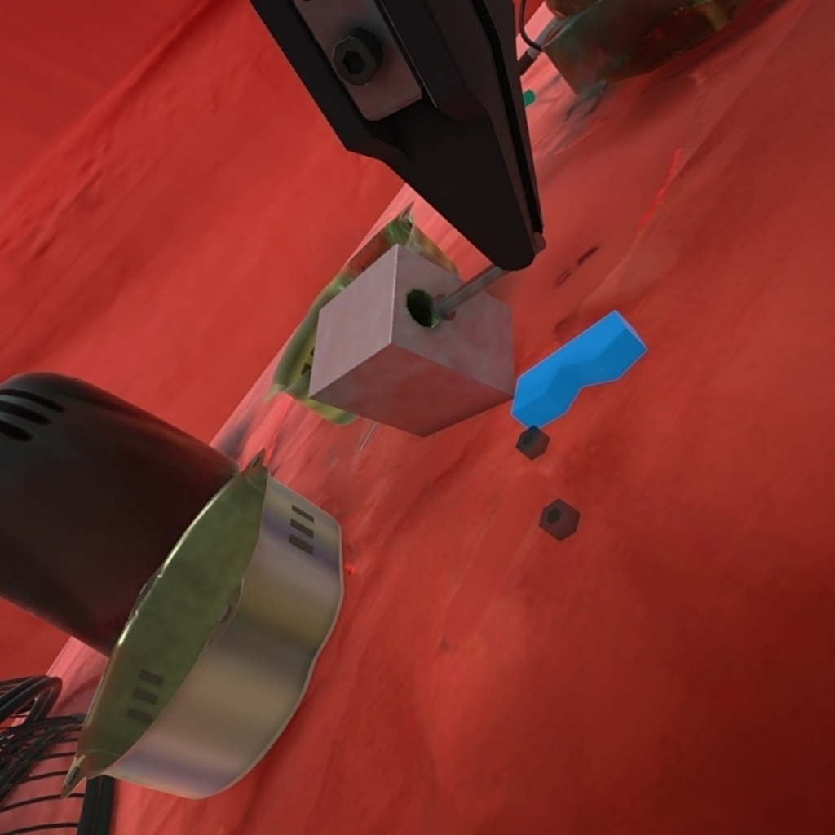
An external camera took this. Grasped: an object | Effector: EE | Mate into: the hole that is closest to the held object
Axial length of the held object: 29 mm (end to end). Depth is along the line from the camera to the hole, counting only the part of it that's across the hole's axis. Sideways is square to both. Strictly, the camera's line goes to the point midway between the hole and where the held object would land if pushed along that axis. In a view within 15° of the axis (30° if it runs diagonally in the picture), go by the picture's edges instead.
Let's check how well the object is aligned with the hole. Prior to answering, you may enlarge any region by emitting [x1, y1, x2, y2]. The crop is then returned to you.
[340, 210, 510, 380]
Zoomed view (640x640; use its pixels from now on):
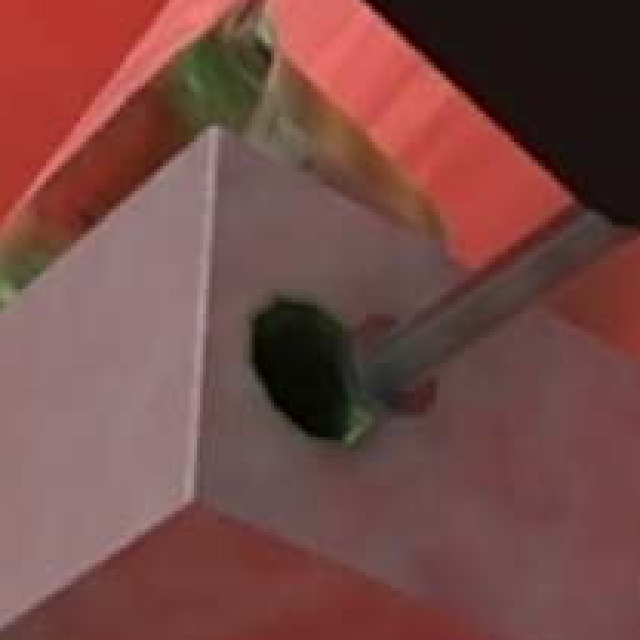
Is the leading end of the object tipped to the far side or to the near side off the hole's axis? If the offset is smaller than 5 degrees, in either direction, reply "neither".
neither
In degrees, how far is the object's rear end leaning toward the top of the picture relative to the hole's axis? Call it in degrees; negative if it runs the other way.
1
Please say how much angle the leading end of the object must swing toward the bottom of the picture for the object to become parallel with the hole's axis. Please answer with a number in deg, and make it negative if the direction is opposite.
-1
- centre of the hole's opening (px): (313,370)
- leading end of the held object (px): (368,383)
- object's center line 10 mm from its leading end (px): (486,301)
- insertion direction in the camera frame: [-0.62, 0.30, 0.73]
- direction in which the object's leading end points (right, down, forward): [-0.60, 0.30, 0.75]
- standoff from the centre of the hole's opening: 2.4 mm
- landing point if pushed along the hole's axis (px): (341,401)
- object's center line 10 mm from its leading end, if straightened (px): (490,302)
